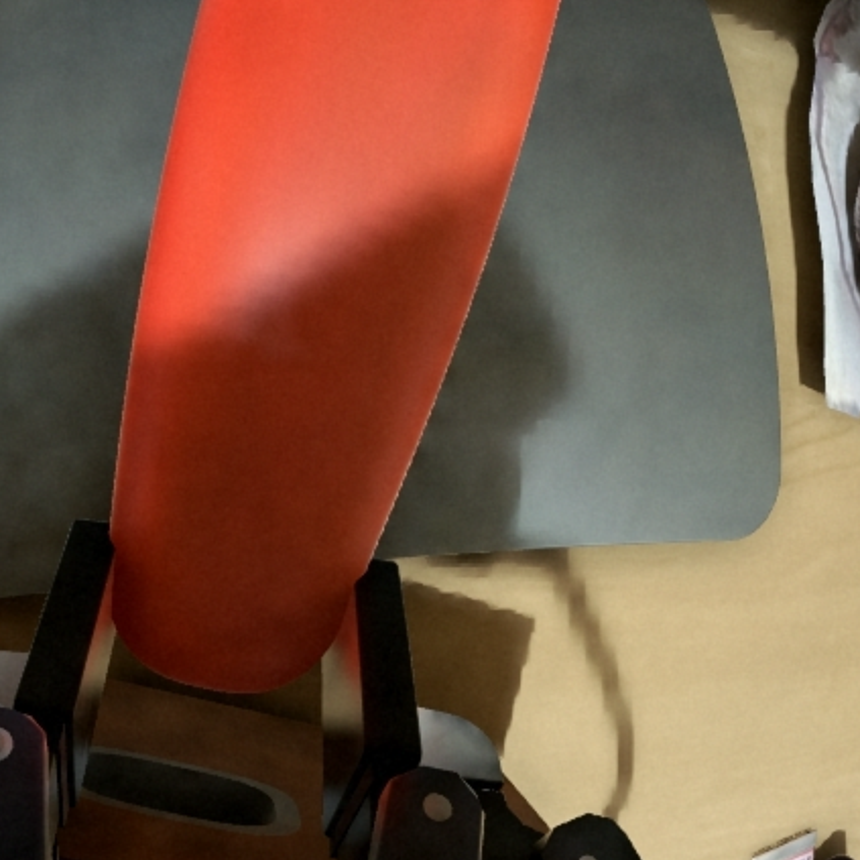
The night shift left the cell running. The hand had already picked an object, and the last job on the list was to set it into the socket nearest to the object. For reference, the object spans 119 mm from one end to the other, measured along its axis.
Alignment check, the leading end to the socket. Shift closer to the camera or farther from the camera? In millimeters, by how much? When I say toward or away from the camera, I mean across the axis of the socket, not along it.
farther, 0.2 mm

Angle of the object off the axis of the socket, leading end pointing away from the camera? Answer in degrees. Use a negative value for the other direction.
16

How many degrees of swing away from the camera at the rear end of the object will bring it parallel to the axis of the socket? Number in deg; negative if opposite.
16

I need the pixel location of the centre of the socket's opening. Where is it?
(175, 788)

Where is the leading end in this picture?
(203, 676)

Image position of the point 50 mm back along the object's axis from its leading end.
(286, 370)

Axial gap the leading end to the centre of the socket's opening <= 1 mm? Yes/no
no

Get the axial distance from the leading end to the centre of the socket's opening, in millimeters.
20.8 mm

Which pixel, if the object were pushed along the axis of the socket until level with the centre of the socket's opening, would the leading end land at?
(174, 789)

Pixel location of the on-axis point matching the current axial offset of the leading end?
(204, 675)
